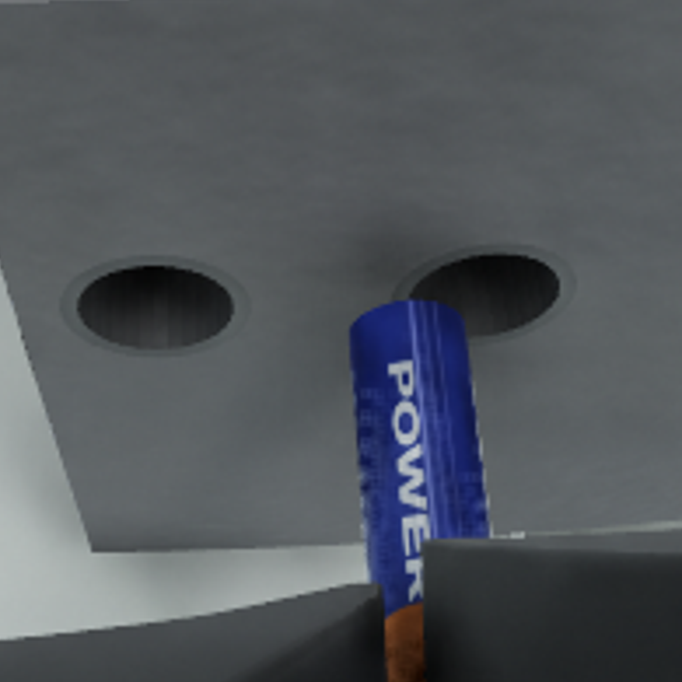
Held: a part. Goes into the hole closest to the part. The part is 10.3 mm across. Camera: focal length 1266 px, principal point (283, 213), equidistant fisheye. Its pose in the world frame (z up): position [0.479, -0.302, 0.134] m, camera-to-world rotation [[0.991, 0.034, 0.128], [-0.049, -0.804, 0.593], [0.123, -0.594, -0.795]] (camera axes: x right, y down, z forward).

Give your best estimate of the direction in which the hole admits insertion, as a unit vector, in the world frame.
[0.00, 1.00, 0.00]

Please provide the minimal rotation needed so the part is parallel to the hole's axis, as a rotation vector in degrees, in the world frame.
[0, 0, 1]

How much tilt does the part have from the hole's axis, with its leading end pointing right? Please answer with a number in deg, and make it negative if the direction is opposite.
+1

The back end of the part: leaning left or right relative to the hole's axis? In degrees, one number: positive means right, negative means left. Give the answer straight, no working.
-1

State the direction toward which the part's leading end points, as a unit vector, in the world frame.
[0.01, 1.00, -0.01]

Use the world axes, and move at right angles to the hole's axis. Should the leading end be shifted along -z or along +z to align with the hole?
-z

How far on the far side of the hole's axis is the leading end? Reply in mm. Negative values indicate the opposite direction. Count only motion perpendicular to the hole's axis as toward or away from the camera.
-7.7

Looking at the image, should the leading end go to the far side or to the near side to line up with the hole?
Far side

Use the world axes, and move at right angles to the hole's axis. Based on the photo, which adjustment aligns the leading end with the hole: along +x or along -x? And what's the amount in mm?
+x, 9.4 mm
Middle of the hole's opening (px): (483, 297)
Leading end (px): (406, 324)
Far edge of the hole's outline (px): (487, 336)
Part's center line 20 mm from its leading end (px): (427, 534)
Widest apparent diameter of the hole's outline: 153 px
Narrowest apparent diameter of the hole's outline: 80 px
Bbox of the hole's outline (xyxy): [407, 253, 559, 337]
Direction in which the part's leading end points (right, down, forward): [-0.04, -0.80, 0.60]
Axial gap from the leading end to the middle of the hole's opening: 6.3 mm
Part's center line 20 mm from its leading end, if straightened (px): (430, 535)
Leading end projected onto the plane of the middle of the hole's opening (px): (399, 265)
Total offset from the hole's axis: 10.7 mm
